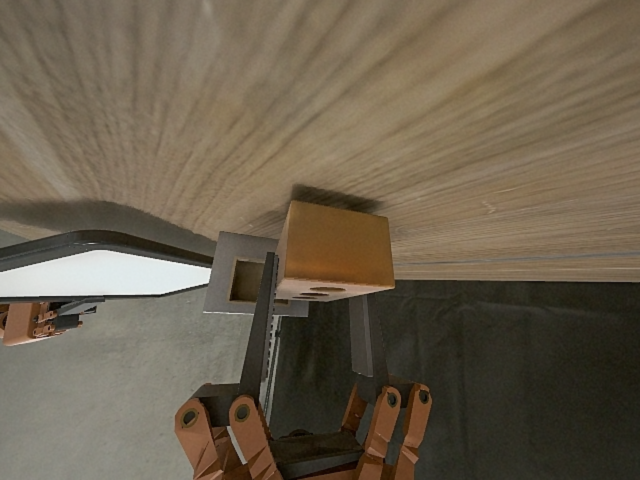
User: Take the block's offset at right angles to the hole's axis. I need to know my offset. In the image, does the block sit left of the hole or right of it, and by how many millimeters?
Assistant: Right of it, 32.5 mm
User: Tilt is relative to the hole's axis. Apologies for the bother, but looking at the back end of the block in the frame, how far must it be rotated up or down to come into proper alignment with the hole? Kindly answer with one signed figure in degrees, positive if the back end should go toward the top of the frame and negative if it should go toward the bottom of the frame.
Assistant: -7°
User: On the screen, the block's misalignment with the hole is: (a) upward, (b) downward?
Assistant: (a) upward
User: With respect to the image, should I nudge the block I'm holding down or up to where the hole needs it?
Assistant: down
